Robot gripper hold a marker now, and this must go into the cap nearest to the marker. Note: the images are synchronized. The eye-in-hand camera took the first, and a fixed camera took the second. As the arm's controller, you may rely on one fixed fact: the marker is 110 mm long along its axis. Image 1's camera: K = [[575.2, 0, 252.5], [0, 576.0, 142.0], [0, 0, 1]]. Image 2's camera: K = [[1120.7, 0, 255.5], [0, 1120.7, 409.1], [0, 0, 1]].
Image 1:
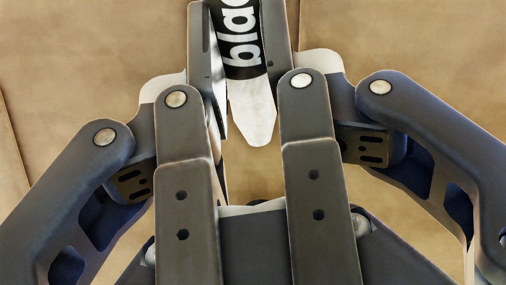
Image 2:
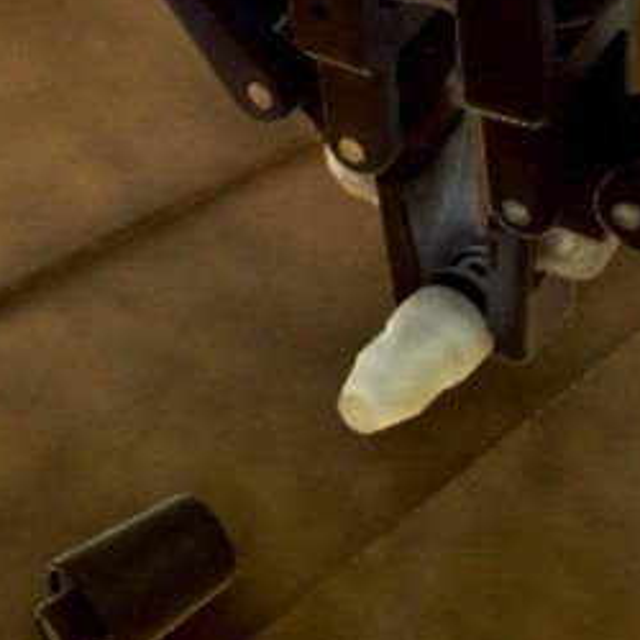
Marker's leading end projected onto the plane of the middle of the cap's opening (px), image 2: (192, 517)
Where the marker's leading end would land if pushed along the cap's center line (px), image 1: (255, 217)

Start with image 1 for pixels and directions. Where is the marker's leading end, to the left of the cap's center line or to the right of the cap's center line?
Left
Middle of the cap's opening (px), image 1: (262, 212)

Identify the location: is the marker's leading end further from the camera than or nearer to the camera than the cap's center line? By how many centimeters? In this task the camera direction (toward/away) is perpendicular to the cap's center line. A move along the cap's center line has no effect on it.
0.26 cm nearer
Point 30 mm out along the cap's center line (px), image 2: (346, 446)
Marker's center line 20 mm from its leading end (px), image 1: (250, 89)
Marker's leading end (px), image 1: (259, 139)

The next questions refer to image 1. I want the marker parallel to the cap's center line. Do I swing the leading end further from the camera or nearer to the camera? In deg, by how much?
2.2° nearer
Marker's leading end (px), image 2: (357, 413)
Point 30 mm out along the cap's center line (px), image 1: (266, 147)
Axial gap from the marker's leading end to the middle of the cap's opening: 3.51 cm

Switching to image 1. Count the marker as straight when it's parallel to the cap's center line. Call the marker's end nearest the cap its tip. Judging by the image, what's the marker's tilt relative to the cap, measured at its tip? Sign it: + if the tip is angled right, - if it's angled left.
10.3°
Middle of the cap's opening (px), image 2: (204, 538)

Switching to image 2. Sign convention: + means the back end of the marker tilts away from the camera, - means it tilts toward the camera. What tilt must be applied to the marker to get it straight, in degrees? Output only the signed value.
-5.2
